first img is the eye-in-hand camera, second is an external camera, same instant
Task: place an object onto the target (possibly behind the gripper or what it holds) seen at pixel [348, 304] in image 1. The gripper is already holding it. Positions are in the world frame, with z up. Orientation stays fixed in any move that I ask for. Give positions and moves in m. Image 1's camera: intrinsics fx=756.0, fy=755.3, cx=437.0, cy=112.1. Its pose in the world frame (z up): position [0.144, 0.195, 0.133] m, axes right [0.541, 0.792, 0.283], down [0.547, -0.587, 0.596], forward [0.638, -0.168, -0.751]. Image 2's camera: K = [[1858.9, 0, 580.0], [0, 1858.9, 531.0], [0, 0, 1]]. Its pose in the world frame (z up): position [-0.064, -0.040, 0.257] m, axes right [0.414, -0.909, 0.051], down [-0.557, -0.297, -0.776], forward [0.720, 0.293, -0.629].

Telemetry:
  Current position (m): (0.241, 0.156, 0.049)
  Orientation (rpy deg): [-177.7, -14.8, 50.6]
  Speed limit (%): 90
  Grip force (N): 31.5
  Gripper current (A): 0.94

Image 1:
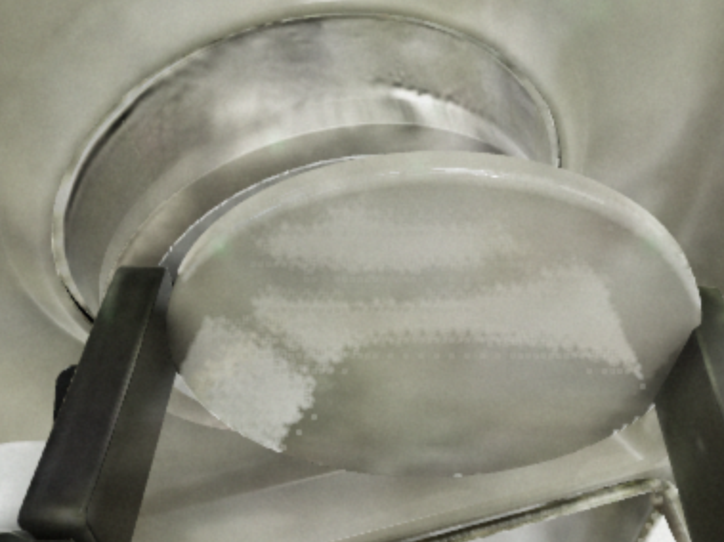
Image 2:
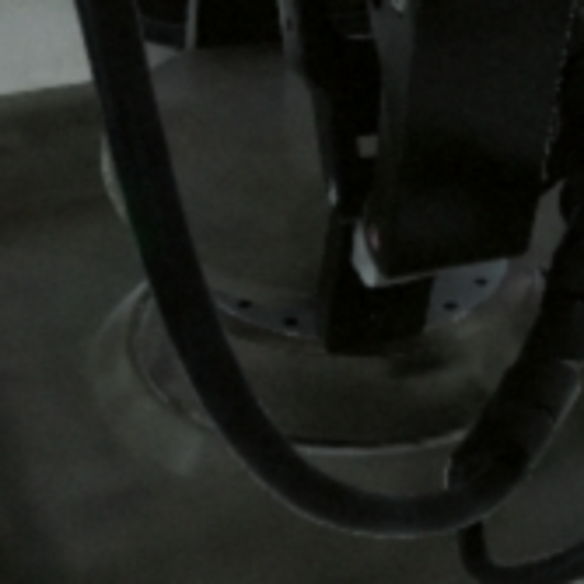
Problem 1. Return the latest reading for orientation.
[-177.7, -14.8, 50.6]
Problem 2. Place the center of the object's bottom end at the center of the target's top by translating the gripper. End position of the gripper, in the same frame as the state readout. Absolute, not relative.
(0.240, 0.143, 0.034)
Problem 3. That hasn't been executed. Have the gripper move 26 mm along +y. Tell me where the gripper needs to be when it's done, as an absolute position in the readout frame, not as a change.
(0.241, 0.182, 0.049)
